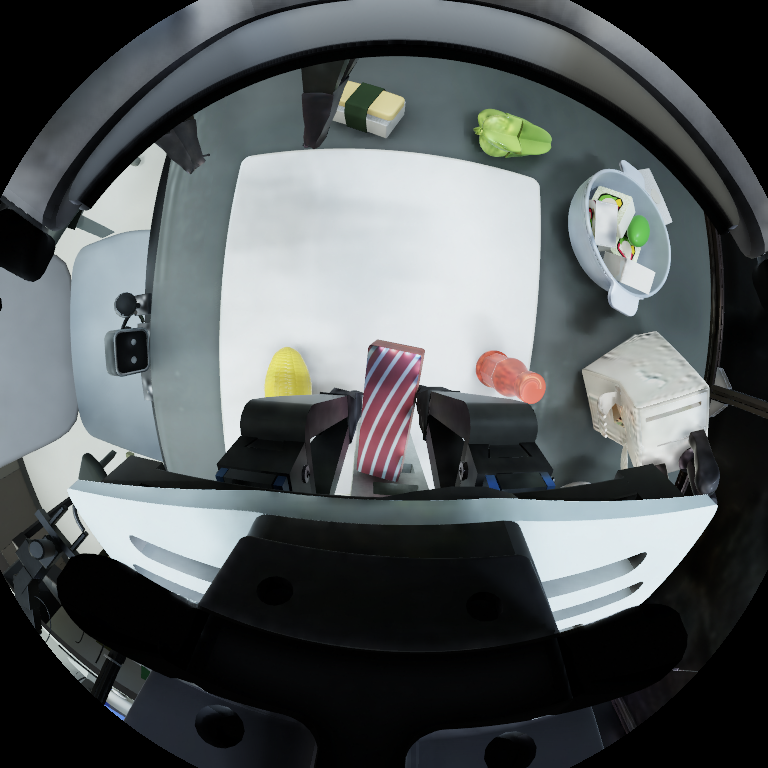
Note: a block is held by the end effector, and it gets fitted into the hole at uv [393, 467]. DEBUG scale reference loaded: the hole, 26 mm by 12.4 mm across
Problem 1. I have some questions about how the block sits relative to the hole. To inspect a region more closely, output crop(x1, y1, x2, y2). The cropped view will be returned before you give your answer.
crop(300, 270, 550, 520)
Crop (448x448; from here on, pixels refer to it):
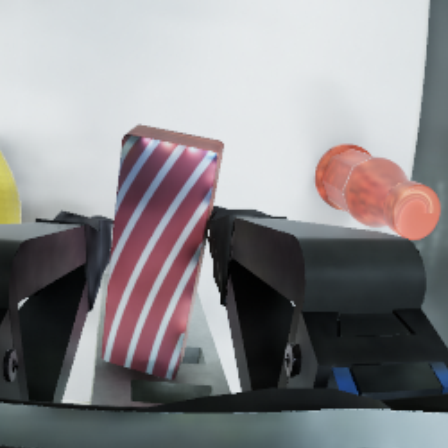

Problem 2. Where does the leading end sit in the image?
(142, 360)

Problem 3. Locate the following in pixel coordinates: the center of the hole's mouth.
(167, 353)

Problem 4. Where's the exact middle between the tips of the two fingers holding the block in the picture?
(160, 225)

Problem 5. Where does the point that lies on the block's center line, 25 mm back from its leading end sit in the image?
(151, 299)

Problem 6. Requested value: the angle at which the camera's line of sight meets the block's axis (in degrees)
48

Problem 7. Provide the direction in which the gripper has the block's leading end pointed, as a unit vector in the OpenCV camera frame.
[-0.12, 0.90, 0.42]

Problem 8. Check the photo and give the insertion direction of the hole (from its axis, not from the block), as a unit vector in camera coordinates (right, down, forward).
[-0.13, 0.97, 0.22]

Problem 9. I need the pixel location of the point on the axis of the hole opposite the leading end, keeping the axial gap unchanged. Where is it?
(168, 347)

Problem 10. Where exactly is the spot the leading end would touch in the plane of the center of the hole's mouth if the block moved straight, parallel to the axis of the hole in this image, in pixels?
(141, 366)

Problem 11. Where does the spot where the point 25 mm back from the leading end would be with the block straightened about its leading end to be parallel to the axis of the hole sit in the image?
(152, 290)

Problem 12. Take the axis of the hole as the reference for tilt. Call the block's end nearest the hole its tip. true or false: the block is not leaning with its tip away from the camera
false

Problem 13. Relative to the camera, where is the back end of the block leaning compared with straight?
Toward the camera

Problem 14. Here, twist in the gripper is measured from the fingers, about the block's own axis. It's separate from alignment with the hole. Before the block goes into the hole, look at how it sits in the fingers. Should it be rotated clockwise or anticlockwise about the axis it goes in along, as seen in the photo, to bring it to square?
It should be rotated anticlockwise.

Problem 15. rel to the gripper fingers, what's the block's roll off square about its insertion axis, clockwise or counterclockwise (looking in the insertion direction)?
clockwise

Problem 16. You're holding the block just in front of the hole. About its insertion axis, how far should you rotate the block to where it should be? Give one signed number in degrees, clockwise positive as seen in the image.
-17°

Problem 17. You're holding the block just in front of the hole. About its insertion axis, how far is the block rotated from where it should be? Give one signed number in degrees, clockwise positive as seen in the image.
+17°

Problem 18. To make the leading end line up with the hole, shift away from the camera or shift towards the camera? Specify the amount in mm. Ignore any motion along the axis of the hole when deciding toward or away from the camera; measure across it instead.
12 mm away

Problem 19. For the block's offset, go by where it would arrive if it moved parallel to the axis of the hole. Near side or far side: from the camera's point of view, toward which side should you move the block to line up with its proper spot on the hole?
Far side
